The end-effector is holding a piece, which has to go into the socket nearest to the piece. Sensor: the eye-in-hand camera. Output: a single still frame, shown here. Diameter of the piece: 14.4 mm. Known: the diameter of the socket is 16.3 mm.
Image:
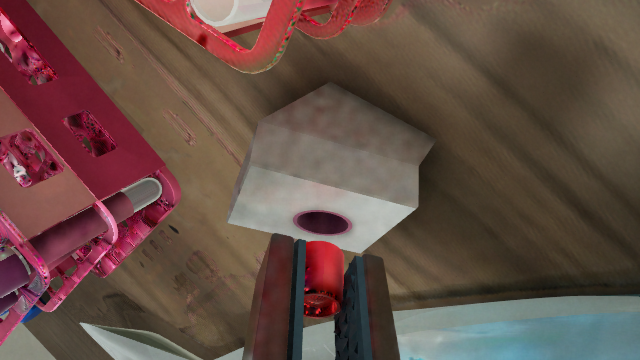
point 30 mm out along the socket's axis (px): (311, 319)
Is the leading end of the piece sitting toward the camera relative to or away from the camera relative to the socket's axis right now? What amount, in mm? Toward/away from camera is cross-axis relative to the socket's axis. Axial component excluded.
toward, 7.4 mm
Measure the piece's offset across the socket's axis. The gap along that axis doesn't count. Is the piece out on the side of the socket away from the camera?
No
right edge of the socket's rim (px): (348, 226)
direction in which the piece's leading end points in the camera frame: [0.05, -0.71, 0.70]
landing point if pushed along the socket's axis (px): (323, 213)
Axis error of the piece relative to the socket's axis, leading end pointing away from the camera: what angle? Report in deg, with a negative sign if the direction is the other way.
15
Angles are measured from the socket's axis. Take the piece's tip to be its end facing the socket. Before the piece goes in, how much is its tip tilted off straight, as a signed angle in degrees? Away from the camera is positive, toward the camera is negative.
+15°
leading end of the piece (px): (319, 255)
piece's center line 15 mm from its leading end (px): (316, 302)
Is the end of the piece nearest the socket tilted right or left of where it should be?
left
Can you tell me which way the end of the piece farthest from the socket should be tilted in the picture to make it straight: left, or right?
Left
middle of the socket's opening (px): (322, 223)
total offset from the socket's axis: 7.4 mm
